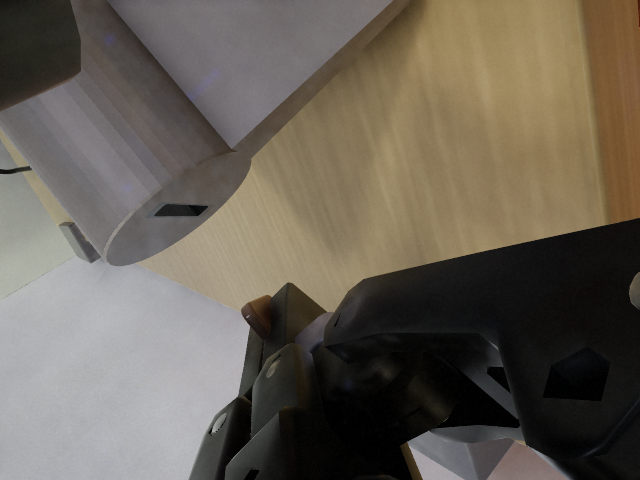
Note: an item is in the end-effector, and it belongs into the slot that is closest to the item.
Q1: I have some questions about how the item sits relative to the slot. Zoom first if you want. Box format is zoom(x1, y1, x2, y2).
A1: zoom(80, 130, 290, 340)
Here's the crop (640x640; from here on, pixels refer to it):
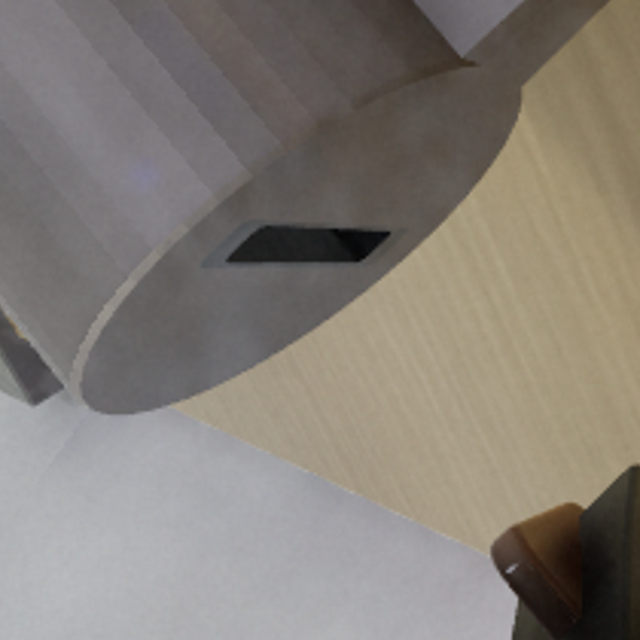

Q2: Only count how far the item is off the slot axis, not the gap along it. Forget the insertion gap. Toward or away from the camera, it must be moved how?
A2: Away from the camera

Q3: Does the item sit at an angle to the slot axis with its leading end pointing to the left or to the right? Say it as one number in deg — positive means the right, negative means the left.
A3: -1

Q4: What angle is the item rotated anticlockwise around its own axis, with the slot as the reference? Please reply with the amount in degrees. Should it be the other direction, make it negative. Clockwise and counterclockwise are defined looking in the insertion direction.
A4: -4

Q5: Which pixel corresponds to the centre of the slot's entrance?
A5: (315, 245)

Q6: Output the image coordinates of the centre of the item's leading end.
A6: (531, 520)

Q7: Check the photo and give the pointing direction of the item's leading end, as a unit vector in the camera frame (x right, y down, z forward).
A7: [-0.65, -0.75, 0.09]

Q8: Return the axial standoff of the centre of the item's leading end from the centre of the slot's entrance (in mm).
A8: 29.7

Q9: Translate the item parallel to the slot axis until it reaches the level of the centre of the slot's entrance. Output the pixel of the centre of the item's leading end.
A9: (298, 235)
